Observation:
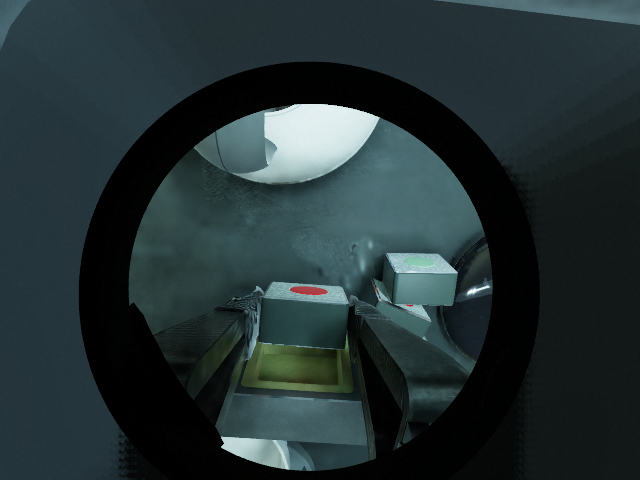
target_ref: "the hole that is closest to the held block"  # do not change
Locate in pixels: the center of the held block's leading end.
(302, 335)
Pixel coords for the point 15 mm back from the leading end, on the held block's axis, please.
(305, 304)
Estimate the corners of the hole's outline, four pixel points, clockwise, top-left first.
(265, 332), (338, 337), (344, 386), (252, 380)
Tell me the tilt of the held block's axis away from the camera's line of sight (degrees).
73
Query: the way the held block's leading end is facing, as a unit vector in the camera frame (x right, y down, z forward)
[-0.09, 1.00, 0.01]
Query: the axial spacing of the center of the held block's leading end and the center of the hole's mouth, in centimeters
1.27
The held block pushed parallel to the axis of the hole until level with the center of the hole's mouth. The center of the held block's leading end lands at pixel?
(300, 358)
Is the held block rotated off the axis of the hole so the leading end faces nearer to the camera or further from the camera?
Nearer
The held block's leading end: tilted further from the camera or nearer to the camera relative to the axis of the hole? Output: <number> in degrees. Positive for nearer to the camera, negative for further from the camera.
+15
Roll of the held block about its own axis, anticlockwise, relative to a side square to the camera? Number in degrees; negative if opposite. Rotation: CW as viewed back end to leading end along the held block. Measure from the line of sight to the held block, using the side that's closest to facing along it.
+1
